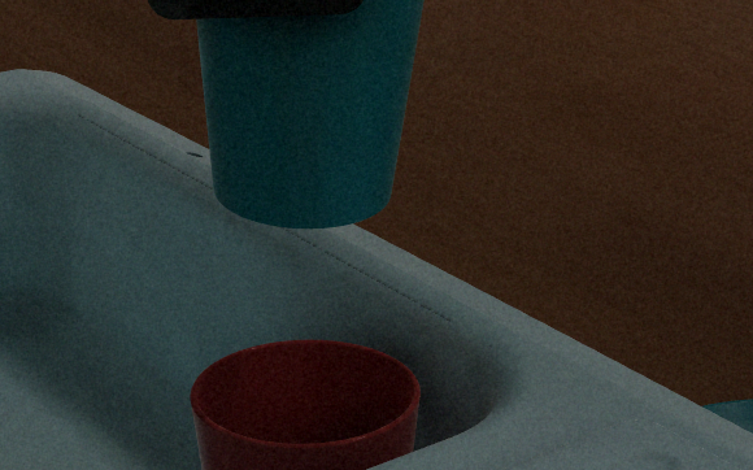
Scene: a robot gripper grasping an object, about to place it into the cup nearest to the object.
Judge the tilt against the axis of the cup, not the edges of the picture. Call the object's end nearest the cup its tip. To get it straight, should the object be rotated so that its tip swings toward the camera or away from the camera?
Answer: Toward the camera
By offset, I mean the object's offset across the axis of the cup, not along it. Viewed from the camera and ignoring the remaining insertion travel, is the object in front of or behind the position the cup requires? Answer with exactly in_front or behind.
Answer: behind
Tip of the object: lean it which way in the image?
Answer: Right
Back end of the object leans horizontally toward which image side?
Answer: Right
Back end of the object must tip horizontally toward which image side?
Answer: Left
